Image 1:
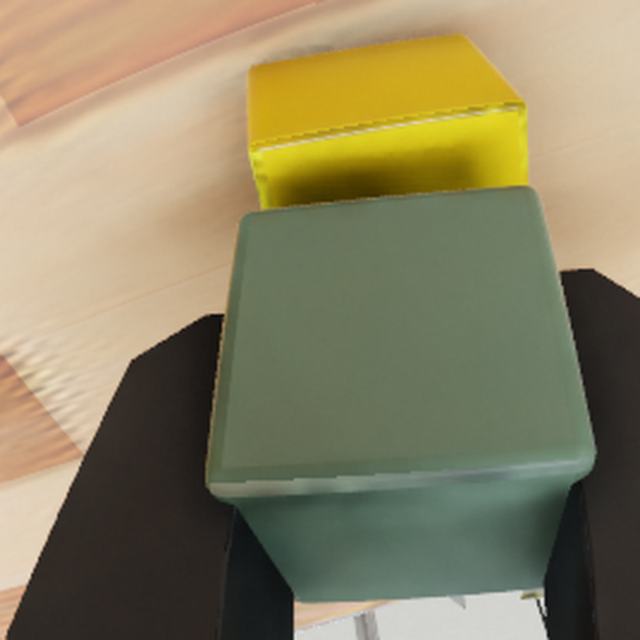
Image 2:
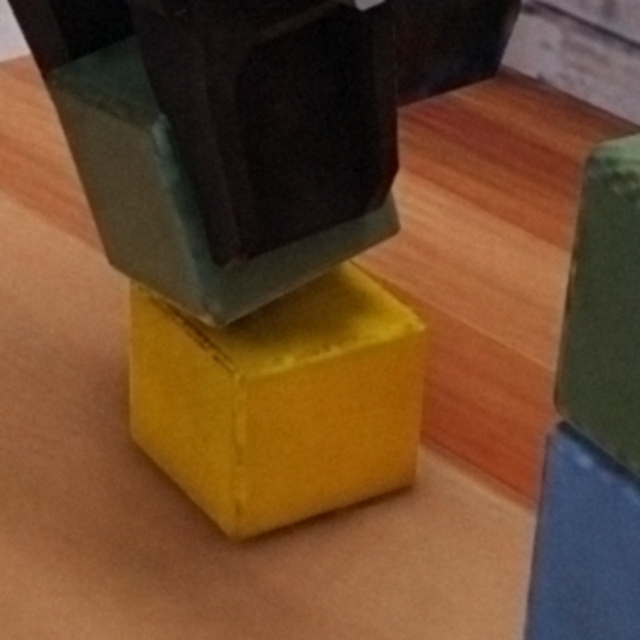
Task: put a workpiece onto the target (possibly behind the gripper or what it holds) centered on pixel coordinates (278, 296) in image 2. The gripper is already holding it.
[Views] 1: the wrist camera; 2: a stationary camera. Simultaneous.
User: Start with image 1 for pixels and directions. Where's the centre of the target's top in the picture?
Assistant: [404, 238]
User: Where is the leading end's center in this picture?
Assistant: [401, 291]
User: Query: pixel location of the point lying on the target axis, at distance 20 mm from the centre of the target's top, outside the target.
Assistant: [443, 353]
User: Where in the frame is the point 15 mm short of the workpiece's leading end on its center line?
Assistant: [406, 412]
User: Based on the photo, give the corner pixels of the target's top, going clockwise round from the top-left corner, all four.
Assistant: [244, 143], [532, 98], [531, 317], [295, 360]
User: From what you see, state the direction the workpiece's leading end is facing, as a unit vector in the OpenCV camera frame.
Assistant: [-0.02, -0.80, 0.60]
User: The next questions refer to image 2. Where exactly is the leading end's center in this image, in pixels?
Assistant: [256, 253]
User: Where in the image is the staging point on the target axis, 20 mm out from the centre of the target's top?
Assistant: [283, 159]
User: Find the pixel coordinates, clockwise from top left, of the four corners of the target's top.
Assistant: [124, 271], [314, 226], [434, 320], [238, 375]
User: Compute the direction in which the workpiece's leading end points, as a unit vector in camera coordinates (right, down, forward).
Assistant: [0.18, 0.83, 0.52]
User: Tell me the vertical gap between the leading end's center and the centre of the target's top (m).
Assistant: 0.0063 m
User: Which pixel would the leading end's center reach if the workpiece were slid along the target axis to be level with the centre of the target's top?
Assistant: [255, 295]
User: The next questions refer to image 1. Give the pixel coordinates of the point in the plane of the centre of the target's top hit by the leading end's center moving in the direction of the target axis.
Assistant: [391, 260]
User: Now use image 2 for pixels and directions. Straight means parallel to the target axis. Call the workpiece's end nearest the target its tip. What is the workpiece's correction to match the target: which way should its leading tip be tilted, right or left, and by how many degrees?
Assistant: Left, 16 degrees
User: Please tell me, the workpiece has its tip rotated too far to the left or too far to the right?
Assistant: Too far to the right.
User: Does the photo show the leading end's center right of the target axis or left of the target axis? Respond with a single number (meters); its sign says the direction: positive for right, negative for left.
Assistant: -0.0031
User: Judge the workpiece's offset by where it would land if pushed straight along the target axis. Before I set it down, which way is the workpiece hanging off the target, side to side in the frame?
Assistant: Left
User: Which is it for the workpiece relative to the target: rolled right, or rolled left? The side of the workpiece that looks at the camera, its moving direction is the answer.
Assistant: right
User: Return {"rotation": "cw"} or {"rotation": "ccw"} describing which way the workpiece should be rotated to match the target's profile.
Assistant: {"rotation": "cw"}
